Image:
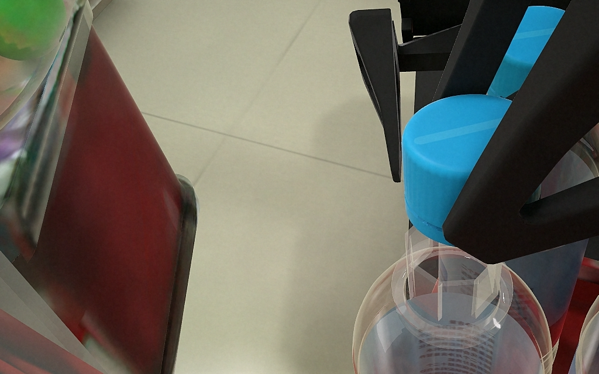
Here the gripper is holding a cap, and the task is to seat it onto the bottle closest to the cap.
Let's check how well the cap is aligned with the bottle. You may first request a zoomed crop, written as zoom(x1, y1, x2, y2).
zoom(319, 30, 599, 310)
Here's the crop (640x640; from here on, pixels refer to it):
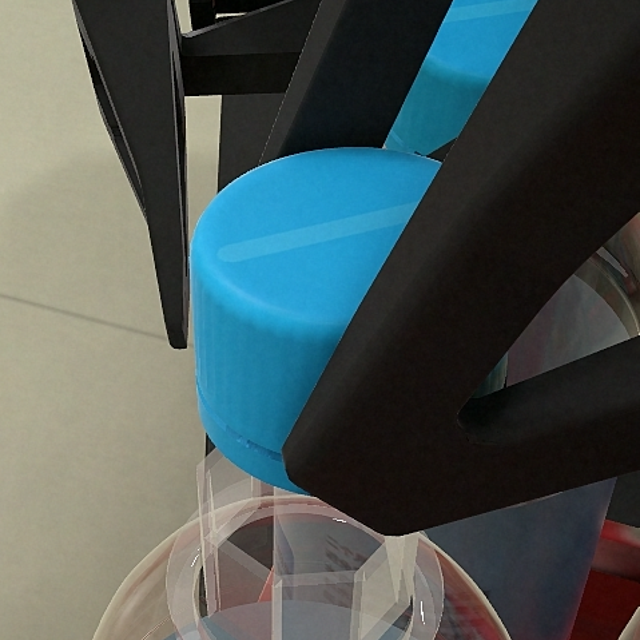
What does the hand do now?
Swing the cap's top 2° to the right and 11° nearer to the camera, pivoting on its leading end. Move the cap 4 mm to the left. Then push it straight on.
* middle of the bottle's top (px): (305, 493)
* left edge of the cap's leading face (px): (198, 390)
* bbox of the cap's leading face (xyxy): [198, 300, 504, 499]
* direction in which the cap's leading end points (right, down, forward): [0.15, 0.76, 0.63]
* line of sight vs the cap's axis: 48°
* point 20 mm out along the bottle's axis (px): (308, 379)
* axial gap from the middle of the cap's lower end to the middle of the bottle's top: 17 mm
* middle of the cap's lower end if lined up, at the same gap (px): (308, 400)
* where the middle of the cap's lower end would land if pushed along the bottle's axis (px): (342, 487)
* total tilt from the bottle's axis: 11°
